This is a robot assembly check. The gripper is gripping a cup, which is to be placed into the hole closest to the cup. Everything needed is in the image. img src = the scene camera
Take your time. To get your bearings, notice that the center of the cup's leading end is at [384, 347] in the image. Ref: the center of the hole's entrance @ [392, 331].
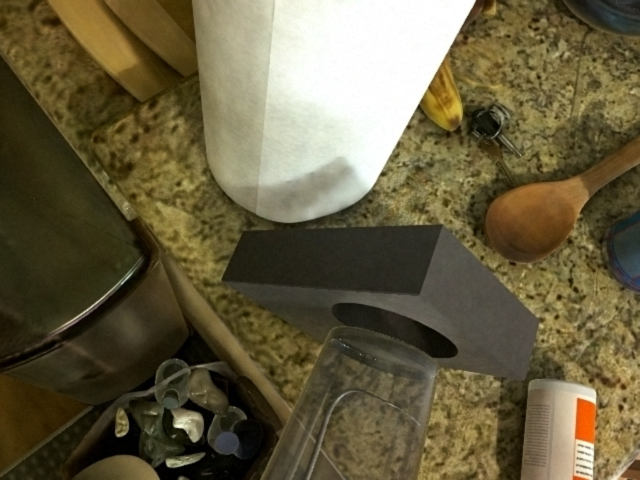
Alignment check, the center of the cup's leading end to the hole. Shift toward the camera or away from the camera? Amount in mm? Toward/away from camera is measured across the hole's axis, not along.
Hard to tell from this view: somewhere between 7 mm toward and 4 mm away. I'd look again from closer, or from another side.
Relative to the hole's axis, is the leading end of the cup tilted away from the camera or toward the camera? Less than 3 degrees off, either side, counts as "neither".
neither
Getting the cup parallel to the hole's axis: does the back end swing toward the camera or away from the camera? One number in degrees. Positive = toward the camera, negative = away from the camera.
0
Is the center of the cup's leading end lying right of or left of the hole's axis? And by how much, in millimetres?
Left, 2 mm
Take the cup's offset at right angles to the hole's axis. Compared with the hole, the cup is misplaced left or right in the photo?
Left
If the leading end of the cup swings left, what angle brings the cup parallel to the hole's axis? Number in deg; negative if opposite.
-1
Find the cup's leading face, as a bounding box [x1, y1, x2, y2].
[331, 324, 439, 369]
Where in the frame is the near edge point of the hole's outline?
[399, 314]
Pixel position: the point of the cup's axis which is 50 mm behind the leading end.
[358, 426]
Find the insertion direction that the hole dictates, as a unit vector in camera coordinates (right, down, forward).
[0.36, -0.87, 0.35]
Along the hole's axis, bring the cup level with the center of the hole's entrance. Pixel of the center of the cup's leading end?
[389, 332]
